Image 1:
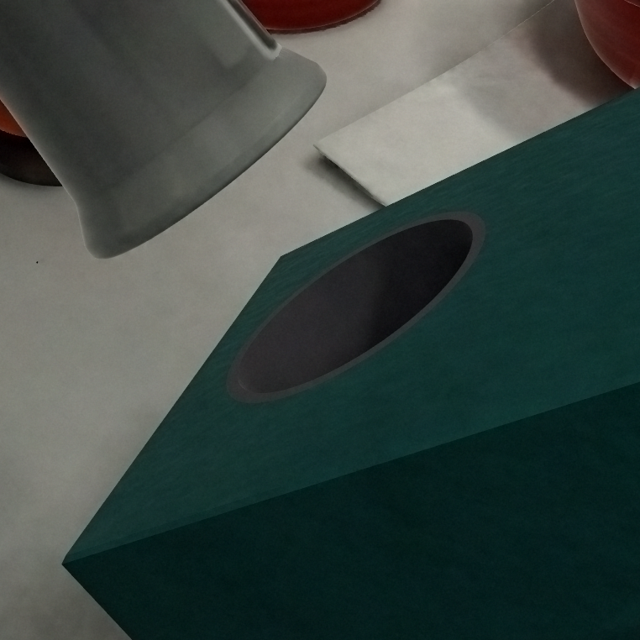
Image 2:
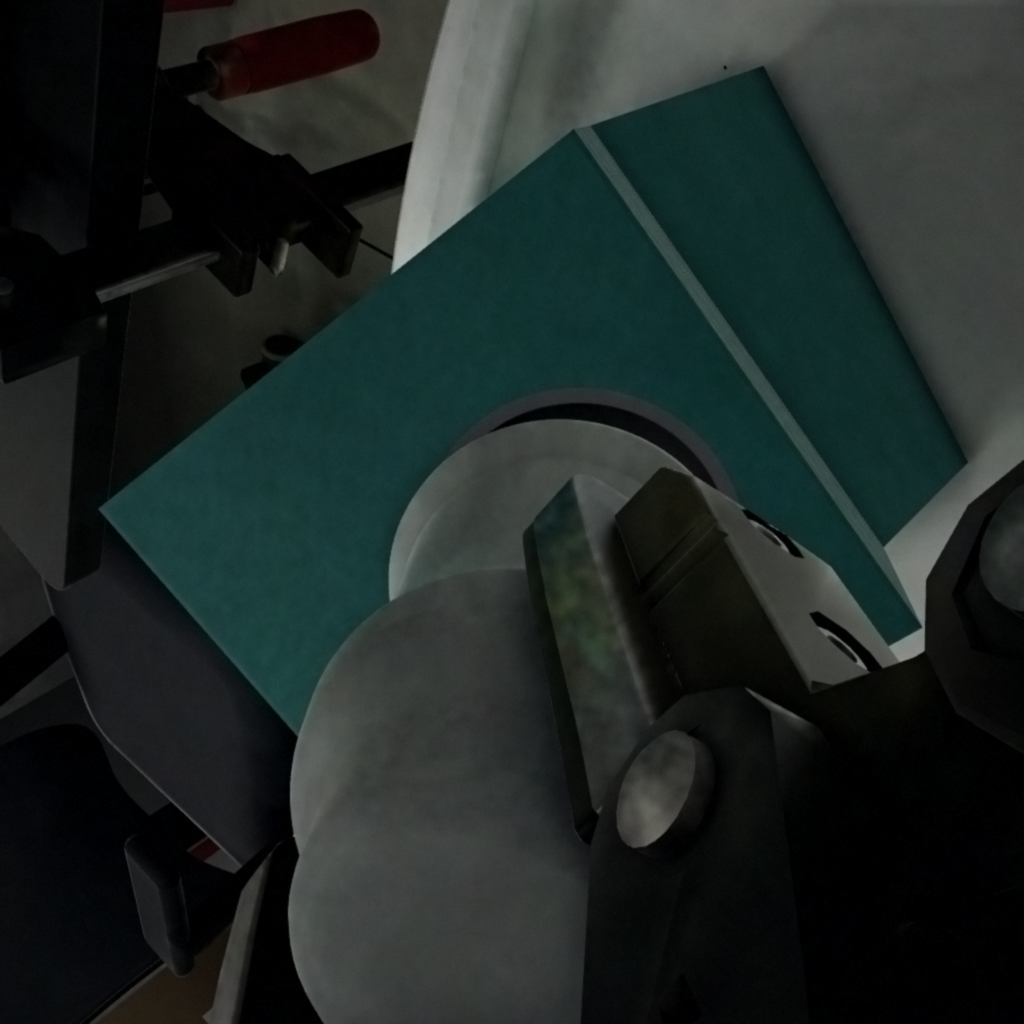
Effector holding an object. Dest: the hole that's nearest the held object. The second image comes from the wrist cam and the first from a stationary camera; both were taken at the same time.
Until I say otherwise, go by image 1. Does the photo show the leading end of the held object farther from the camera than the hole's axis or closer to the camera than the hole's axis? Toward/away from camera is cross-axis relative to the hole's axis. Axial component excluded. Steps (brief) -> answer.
Image 1: leading end at [210, 167], hole at [351, 302]
Image 2: leading end at [563, 588], hole at [580, 544]
Let g be the gap along the axis, d the offset away from image 1's camera, and s the offset to the right in image 1
s ≈ -6.2 mm
In image 1 it looks 29.0 mm out along the axis: 0.95 g + 0.31 d + 0.01 s = 29.0
In image 2 it looks -1.1 mm across the axis (right is positive): 0.99 d - 0.15 s = -1.1
Solving: g = 31.3 mm, d = -2.1 mm
Final answer: Closer
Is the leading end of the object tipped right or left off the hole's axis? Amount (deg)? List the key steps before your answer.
Leading end at [210, 167]
20 mm back along its center line: [123, 56]
If it were straight, that would be at [129, 51]
The difference has a component of 6.9 px left
At about 6.9 px/mm, that's 6.9 / 6.9 = 1.0 mm
Its rear end leans asin(1.0 / 20) = 3° that way, so its leading end points right
Final answer: Right, 3°
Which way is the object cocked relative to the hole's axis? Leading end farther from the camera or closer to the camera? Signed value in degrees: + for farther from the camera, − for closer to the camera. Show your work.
If it were straight, the object would be seen about 82° from end-on
It's seen about 81° from end-on
Its rear end leans 82 - 81 = 1° closer to the camera, so its leading end points farther from the camera
Final answer: 1
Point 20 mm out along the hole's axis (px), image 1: [283, 202]
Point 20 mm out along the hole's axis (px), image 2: [569, 598]
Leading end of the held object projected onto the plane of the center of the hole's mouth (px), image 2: [581, 505]
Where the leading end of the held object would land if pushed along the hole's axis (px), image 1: [323, 327]
